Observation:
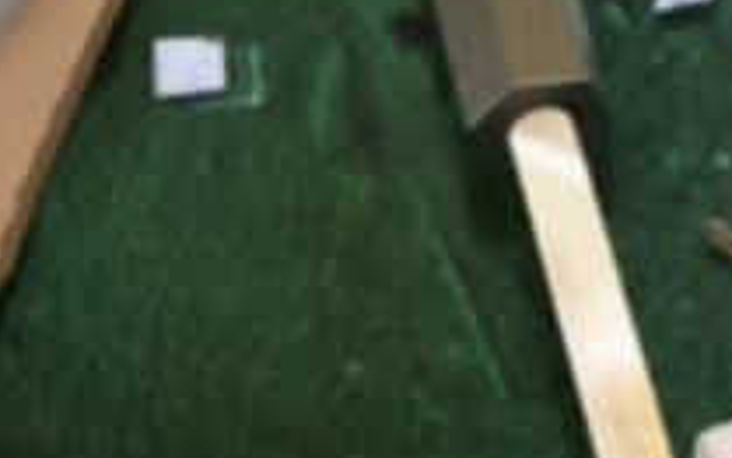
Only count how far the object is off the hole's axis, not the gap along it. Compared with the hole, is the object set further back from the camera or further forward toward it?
Further forward
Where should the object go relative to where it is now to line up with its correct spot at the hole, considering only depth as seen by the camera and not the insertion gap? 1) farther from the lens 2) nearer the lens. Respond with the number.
1
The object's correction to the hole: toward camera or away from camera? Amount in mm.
Away from camera, 5.7 mm.
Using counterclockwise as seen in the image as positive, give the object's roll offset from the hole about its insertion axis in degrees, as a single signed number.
-8.1
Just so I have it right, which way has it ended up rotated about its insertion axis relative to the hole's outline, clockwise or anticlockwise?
Clockwise
